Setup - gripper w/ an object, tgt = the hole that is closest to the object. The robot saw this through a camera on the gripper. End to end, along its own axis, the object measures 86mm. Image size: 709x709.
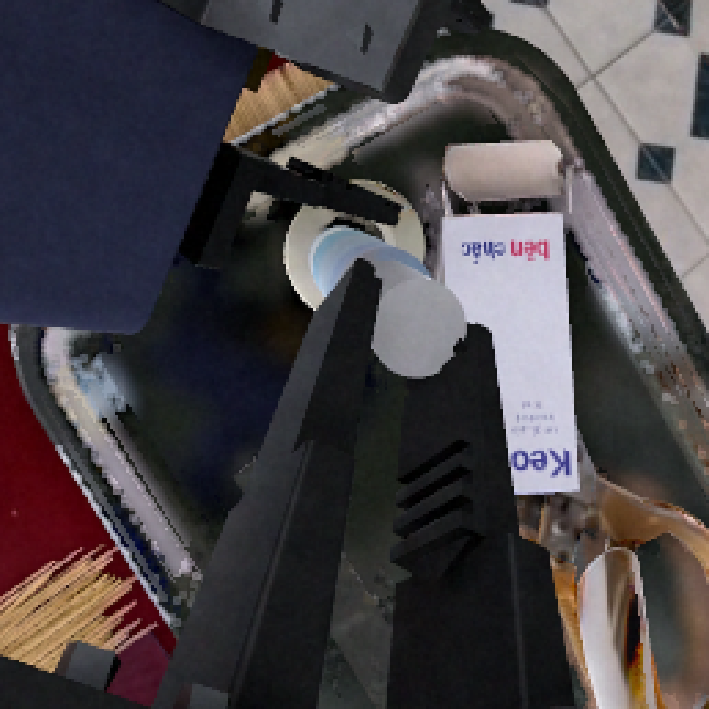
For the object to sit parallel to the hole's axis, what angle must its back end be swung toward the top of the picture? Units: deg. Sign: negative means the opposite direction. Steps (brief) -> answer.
Leading end at (340, 259)
50 mm back along its center line: (372, 287)
If it were straight, that would be at (368, 261)
The difference has a component of 26.1 px toward the bottom of the picture
At about 4.33 px/mm, that's 26.1 / 4.33 = 6.0 mm
Its back end leans asin(6.0 / 50) = 7° that way, so its leading end points toward the top of the picture
Answer: 7

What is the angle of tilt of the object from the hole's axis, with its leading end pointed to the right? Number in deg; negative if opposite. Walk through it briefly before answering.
Leading end at (340, 259)
50 mm back along its center line: (372, 287)
If it were straight, that would be at (368, 261)
The difference has a component of 4.6 px to the right
At about 4.26 px/mm, that's 4.6 / 4.26 = 1.1 mm
Its back end leans asin(1.1 / 50) = 1° that way, so its leading end points to the left
Answer: -1

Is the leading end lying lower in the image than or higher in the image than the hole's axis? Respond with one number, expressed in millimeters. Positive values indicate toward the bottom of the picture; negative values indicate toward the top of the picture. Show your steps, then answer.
Leading end at (340, 259), hole at (356, 250)
Gap along the axis ≈ 7.2 mm
Pushed straight in, it lands at (337, 258)
Its miss has a component of 8.7 px toward the bottom of the picture
Scale that way ≈ 2.95 px/mm
Offset = 8.7 / 2.95 = 2.9 mm
Answer: 2.9

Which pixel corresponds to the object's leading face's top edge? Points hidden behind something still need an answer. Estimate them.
(341, 226)

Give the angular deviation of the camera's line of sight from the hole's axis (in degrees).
9 deg

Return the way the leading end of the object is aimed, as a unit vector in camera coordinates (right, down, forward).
[-0.14, -0.12, 0.98]

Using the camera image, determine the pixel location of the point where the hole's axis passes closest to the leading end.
(360, 250)
